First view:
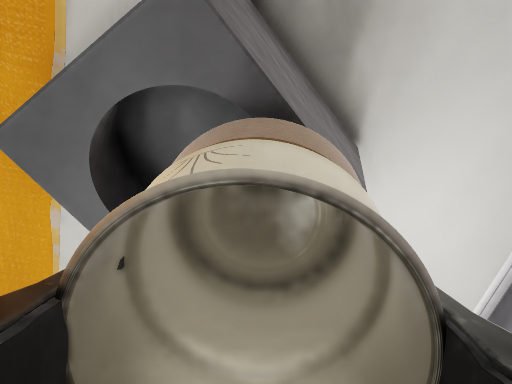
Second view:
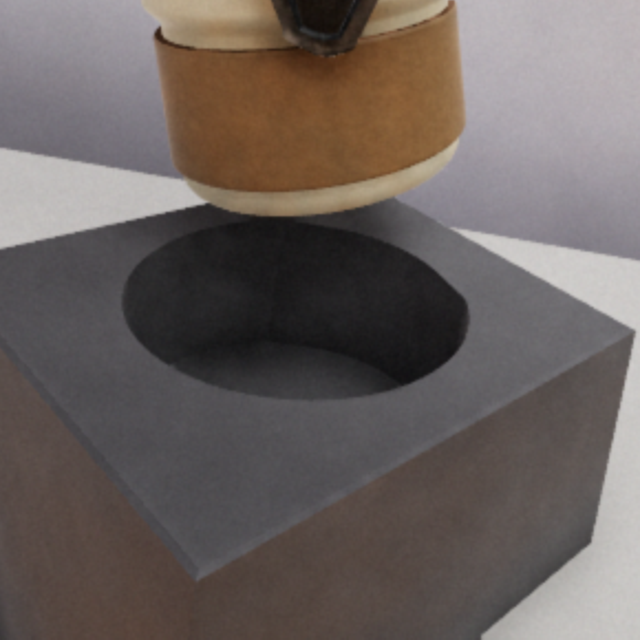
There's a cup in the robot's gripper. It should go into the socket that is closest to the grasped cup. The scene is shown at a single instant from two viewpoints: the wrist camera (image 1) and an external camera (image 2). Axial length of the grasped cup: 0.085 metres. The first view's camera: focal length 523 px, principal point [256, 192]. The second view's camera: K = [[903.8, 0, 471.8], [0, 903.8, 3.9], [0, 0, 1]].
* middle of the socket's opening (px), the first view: [183, 176]
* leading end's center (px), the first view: [262, 212]
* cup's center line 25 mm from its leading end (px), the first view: [258, 241]
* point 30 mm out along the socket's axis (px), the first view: [166, 221]
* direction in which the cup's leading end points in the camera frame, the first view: [0.05, -0.32, 0.95]
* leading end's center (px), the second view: [325, 165]
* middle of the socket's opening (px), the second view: [302, 294]
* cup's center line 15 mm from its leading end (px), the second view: [318, 106]
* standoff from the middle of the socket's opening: 17.2 mm
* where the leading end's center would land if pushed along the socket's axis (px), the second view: [316, 230]
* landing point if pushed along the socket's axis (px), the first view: [264, 186]

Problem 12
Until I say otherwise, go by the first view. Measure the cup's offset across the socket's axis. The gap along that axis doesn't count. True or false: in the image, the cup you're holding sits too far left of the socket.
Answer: False

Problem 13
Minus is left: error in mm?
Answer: 30.7 mm

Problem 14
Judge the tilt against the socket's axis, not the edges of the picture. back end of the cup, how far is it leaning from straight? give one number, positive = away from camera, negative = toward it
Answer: -13.2°

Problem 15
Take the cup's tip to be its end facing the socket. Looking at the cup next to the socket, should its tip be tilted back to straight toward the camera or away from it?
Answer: Its tip should be tilted back toward the camera.

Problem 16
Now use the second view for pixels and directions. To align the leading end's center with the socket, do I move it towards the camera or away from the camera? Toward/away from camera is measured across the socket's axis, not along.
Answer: towards

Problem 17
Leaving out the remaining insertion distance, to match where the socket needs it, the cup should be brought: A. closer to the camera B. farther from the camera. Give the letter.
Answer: A
